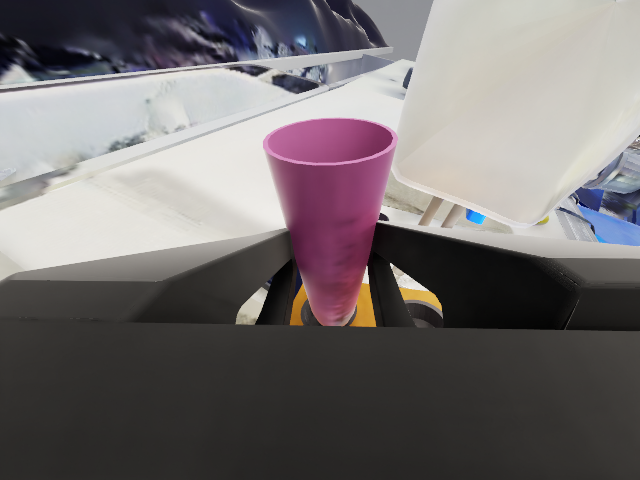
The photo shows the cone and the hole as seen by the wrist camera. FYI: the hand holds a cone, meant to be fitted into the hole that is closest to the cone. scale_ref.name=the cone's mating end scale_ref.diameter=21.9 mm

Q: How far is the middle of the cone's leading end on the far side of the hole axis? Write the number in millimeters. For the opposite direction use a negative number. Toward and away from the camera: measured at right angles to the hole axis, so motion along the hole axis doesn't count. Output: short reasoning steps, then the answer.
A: Leading end at (333, 312), hole at (328, 309)
Gap along the axis ≈ 3.9 mm
Pushed straight in, it lands at (334, 317)
Its miss has a component of 9.3 px closer to the camera
Scale that way ≈ 1.6 px/mm
Offset = 9.3 / 1.6 = 5.8 mm
Final answer: -5.8
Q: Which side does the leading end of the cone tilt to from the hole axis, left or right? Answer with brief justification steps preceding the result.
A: Leading end at (333, 312)
50 mm back along its center line: (332, 234)
If it were straight, that would be at (313, 229)
The difference has a component of 16.8 px right
At about 2.7 px/mm, that's 16.8 / 2.7 = 6.2 mm
Its rear end leans asin(6.2 / 50) = 7° that way, so its leading end points left
Final answer: left
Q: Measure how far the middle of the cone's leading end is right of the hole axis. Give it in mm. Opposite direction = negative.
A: 2.0
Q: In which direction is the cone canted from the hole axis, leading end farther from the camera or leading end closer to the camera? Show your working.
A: If it were straight, the cone would be seen about 39° from end-on
It's seen about 33° from end-on
Its rear end leans 39 - 33 = 6° closer to the camera, so its leading end points farther from the camera
Final answer: farther
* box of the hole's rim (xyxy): [304, 291, 352, 331]
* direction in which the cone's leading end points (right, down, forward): [0.04, 0.76, 0.65]
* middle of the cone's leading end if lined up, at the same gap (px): (327, 304)
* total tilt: 9 degrees
